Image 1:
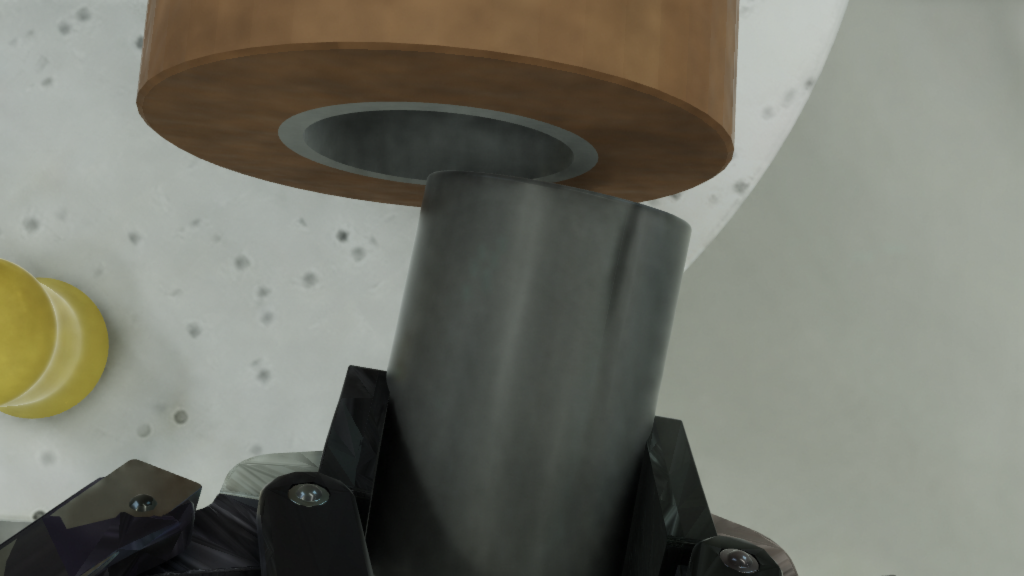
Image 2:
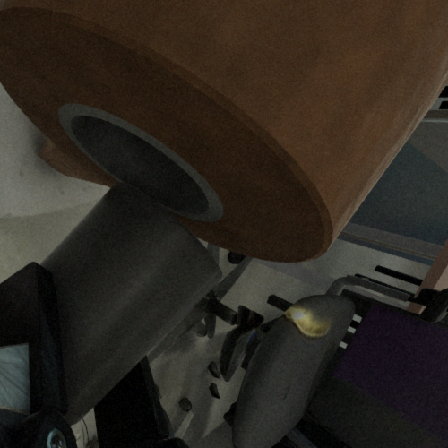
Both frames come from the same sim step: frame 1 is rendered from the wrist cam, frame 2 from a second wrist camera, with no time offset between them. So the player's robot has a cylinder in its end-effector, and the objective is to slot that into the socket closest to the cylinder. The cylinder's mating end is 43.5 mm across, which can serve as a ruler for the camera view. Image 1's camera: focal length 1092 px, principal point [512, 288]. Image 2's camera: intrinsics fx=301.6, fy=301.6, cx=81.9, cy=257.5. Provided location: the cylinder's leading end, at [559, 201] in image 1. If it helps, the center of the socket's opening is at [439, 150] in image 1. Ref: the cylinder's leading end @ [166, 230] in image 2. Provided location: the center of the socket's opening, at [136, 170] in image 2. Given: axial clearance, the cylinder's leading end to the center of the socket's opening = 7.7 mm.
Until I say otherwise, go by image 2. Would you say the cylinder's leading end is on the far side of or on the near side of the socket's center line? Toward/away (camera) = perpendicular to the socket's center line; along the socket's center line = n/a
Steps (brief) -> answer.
Image 2: leading end at [166, 230], socket at [136, 170]
Image 1: leading end at [559, 201], socket at [439, 150]
Let g be the gap along the axis, d the offset away from image 2's camera, and s the offset to the right in image 2
s ≈ 17.3 mm
In image 2 it looks 9.8 mm out along the axis: 0.97 g + 0.26 d - 0.03 s = 9.8
In image 1 it looks 20.0 mm across the axis (right is positive): 0.69 d + 0.73 s = 20.0
Solving: g = 7.8 mm, d = 10.7 mm
=> Far side
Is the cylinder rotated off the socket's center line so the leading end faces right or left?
Right
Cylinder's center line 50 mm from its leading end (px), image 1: [498, 504]
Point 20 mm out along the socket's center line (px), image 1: [430, 270]
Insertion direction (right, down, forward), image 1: [0.06, -0.99, 0.14]
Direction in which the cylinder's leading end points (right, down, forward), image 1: [0.20, -0.98, 0.03]
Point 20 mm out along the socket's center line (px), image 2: [97, 229]
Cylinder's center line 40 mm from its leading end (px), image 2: [79, 320]
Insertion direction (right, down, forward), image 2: [0.55, -0.83, -0.07]
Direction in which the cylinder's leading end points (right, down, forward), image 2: [0.69, -0.72, -0.08]
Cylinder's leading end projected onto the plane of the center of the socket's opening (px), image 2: [180, 209]
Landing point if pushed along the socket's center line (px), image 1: [562, 154]
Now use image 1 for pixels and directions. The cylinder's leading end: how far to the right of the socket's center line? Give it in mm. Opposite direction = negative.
+20.2
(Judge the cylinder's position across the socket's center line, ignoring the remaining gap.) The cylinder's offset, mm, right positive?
20.2 mm
